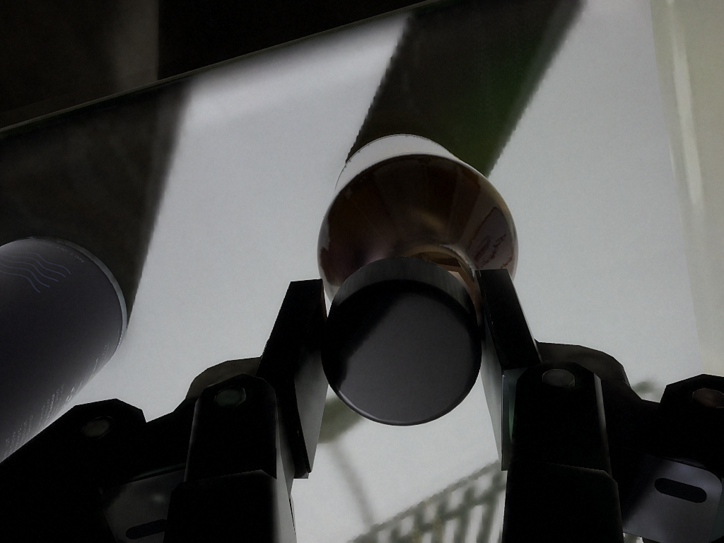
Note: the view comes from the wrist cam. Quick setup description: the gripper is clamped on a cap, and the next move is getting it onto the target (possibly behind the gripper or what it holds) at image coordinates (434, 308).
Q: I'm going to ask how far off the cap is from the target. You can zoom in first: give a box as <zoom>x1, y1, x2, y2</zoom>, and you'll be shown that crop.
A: <zoom>260, 130, 530, 400</zoom>
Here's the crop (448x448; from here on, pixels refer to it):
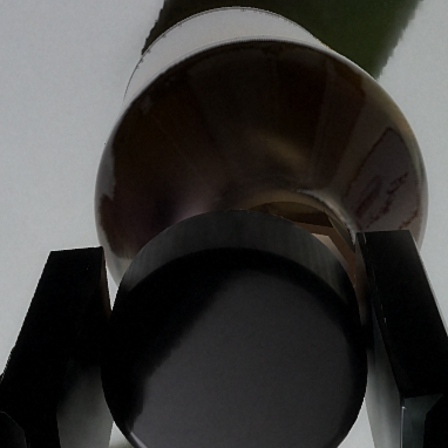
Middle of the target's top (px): [288, 295]
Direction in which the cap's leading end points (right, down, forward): [0.08, -0.31, 0.95]
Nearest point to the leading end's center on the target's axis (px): [313, 377]
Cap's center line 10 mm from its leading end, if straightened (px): [239, 355]
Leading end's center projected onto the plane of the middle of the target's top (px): [225, 252]
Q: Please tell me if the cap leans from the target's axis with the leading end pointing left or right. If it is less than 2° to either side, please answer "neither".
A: Right
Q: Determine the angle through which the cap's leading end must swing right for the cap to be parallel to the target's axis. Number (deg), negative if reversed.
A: -4
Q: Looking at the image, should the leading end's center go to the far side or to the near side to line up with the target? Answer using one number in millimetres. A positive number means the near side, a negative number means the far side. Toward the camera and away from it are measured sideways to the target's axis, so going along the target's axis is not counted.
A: -9
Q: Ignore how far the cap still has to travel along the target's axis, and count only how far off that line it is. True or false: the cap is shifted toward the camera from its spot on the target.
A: True
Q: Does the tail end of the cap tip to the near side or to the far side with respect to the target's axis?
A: Far side
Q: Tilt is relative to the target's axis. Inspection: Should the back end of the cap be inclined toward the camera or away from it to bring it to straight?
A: The back end should be inclined 2° toward the camera.
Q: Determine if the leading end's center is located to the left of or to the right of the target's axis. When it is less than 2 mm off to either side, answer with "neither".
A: Left
